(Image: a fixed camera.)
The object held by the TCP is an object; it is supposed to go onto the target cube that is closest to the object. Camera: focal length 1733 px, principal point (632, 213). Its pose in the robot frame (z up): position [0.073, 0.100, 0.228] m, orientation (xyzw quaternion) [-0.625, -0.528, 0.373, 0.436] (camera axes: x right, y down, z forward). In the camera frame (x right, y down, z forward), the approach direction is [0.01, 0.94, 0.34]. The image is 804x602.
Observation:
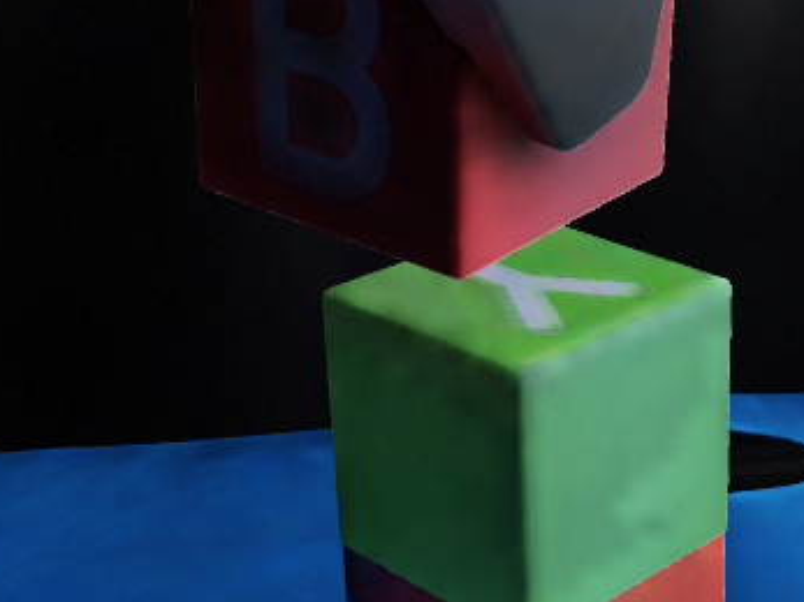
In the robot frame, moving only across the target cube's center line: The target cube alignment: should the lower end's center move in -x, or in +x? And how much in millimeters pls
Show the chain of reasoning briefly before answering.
Move right ≈ 8.1 mm, along [0.07, 1.00, 0.00]
Move away from the camera ≈ 14.4 mm, along [-1.00, 0.07, 0.00]
x: 8.1 × 0.07 + 14.4 × -1.0 = -13.8 mm
Final answer: 13.8 mm -x

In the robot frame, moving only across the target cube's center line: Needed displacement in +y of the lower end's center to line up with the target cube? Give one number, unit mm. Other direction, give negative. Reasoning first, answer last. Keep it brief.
Move right ≈ 8.1 mm, along [0.07, 1.00, 0.00]
Move away from the camera ≈ 14.4 mm, along [-1.00, 0.07, 0.00]
y: 8.1 × 1.0 + 14.4 × 0.07 = 9.1 mm
Final answer: +9.1

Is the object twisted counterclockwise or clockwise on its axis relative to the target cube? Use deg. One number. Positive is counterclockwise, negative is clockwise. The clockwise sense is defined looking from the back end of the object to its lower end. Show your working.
Across its lower end, its midline runs from (315, 141) to (571, 226)
Matched to the target cube, that would run from (333, 135) to (554, 234)
So it's rolled about 9° counterclockwise
Final answer: +9

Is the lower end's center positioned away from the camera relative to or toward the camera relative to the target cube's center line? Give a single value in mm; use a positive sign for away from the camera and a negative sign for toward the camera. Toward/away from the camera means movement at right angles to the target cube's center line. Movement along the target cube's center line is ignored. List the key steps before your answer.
Lower end at (437, 182), target cube at (527, 284)
Gap along the axis ≈ 16.1 mm
Pushed straight on, it lands at (445, 346)
Its miss has a component of 59.0 px toward the camera
Scale that way ≈ 4.08 px/mm
Offset = 59.0 / 4.08 = 14.5 mm
Final answer: -14.5

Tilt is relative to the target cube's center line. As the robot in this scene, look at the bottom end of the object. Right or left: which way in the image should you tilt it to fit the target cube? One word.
right

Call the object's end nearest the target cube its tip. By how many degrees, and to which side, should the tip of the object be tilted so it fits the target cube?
3° to the right

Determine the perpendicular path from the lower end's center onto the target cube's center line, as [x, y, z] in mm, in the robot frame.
[-13.8, 9.1, 0.0]

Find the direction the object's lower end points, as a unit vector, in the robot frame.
[-0.08, -0.05, -1.00]

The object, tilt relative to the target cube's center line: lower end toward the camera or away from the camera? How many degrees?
4° away

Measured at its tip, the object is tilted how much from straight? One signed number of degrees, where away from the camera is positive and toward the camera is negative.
+4°
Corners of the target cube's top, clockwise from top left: (317, 289), (531, 213), (735, 278), (522, 372)
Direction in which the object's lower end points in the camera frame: [-0.05, 0.91, 0.40]
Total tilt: 5°
